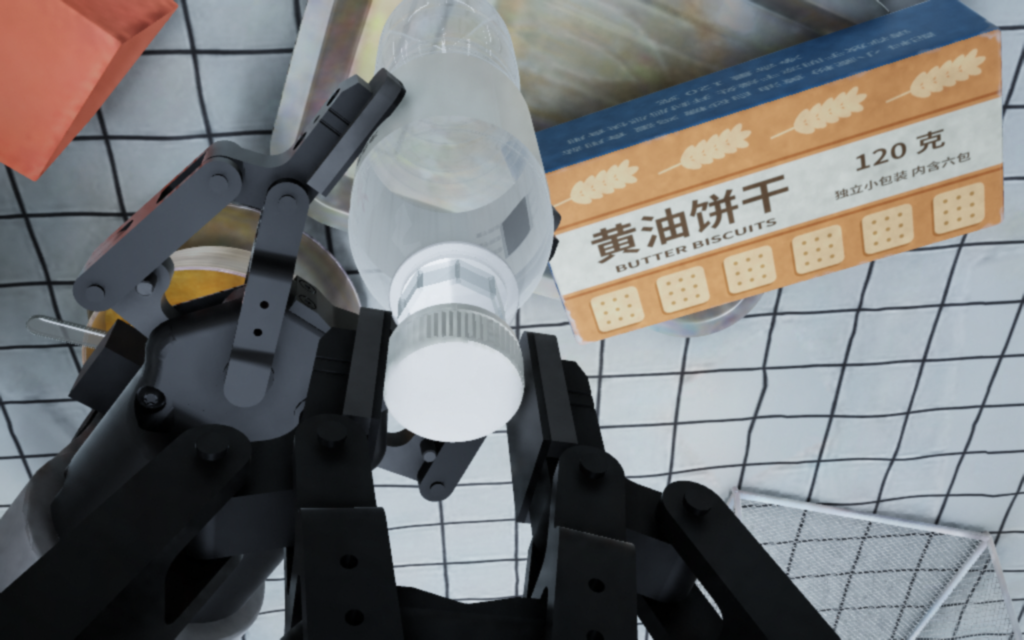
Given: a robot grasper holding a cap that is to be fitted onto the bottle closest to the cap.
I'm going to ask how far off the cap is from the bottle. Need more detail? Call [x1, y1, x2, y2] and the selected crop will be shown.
[350, 220, 590, 460]
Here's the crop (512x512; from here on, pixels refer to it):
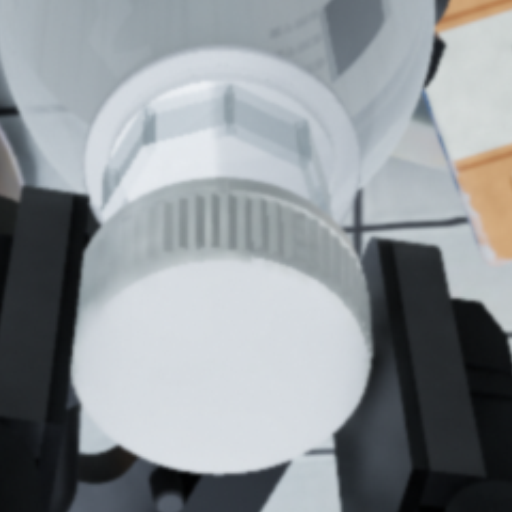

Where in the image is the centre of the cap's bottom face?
[220, 291]

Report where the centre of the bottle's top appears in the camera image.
[217, 224]

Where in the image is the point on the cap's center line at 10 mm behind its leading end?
[221, 357]

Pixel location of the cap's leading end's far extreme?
[223, 398]

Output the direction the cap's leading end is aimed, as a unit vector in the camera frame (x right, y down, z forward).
[-0.06, -0.60, 0.80]

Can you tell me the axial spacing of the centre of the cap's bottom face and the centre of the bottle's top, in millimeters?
10 mm

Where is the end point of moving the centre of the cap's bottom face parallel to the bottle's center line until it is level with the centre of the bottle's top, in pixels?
[219, 236]

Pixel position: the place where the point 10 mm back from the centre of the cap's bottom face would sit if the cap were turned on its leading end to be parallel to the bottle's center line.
[222, 353]

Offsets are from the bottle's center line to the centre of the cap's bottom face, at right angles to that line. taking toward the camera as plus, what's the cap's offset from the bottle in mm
-2 mm

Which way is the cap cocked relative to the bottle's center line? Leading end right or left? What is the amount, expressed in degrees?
right, 1°

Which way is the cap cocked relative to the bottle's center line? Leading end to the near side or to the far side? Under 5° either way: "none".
none

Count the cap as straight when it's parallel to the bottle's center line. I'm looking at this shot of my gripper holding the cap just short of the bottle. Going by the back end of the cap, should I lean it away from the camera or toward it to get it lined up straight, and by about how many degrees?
Toward the camera, 3°
